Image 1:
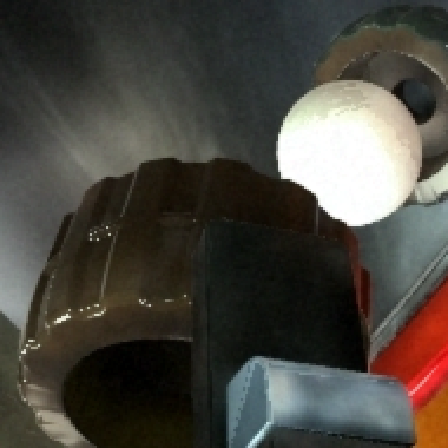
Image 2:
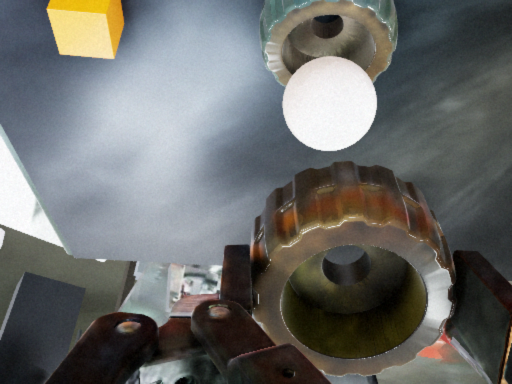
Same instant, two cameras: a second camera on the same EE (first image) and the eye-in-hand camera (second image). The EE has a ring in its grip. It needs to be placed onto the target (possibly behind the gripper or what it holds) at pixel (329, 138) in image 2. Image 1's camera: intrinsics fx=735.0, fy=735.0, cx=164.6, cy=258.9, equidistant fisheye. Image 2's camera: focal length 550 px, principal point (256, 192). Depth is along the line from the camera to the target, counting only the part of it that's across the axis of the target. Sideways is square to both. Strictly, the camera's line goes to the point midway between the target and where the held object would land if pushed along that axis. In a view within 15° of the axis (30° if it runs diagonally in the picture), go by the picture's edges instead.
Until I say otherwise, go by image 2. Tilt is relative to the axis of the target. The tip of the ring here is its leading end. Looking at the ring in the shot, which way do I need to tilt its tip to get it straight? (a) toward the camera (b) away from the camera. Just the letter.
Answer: a

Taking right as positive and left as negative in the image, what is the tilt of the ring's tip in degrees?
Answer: -5°

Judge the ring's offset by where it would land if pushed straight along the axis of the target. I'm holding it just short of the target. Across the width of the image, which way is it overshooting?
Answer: To the right.
